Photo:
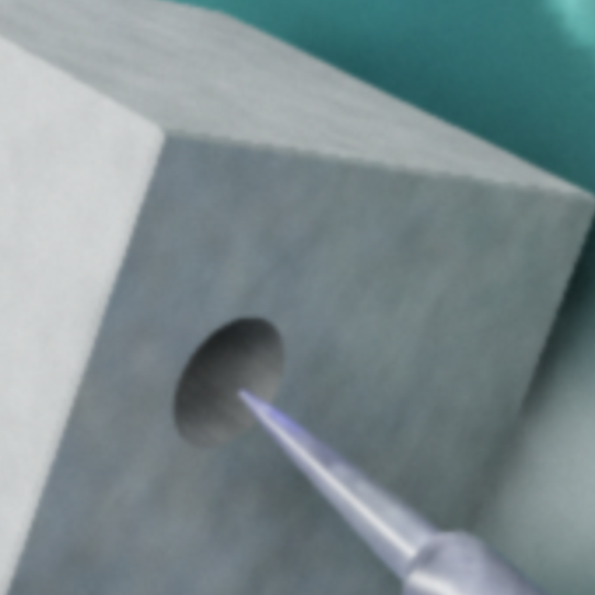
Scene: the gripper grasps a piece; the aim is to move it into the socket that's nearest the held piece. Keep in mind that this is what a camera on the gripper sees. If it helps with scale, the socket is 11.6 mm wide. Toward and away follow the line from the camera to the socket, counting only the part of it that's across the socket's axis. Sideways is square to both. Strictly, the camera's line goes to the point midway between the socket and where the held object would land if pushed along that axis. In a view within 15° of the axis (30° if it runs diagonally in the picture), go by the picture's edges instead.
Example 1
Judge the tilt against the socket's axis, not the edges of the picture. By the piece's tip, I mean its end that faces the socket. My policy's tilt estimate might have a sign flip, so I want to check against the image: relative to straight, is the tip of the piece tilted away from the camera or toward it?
The tip is tilted toward the camera.

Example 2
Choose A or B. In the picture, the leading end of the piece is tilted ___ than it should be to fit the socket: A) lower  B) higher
B
